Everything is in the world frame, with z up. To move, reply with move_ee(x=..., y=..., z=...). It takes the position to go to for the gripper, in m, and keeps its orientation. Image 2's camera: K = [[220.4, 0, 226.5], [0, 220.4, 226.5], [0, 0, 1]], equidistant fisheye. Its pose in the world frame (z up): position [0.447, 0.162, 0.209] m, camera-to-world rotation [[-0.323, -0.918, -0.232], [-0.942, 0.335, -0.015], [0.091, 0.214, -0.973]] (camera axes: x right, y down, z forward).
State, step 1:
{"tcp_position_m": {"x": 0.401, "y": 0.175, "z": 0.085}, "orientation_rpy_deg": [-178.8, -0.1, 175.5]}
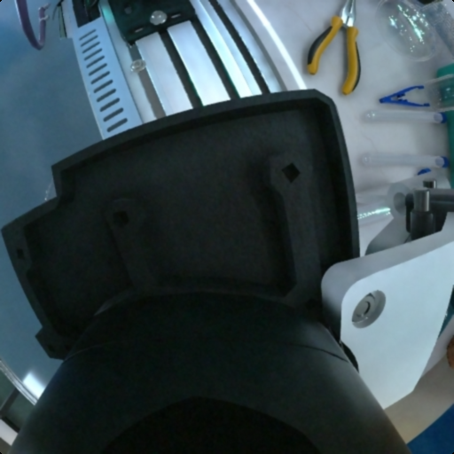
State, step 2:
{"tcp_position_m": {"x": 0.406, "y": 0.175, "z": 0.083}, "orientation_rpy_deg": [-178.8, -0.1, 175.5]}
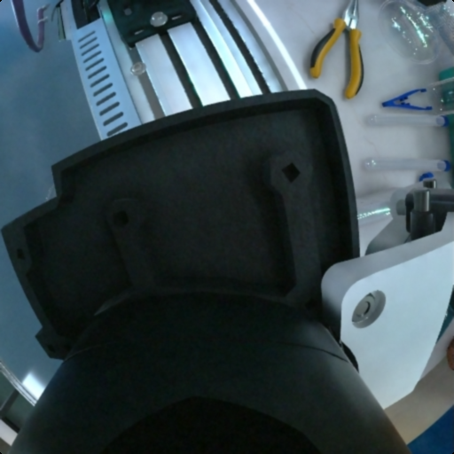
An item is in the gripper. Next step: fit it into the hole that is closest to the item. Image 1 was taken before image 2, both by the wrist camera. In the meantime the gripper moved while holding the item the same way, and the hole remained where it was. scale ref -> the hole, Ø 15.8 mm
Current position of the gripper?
{"x": 0.406, "y": 0.175, "z": 0.083}
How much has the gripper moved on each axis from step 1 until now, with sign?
{"x": 0.005, "y": 0.000, "z": -0.002}
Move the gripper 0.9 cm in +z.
move_ee(x=0.406, y=0.175, z=0.092)
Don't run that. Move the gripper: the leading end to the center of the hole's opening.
move_ee(x=0.400, y=0.156, z=0.084)
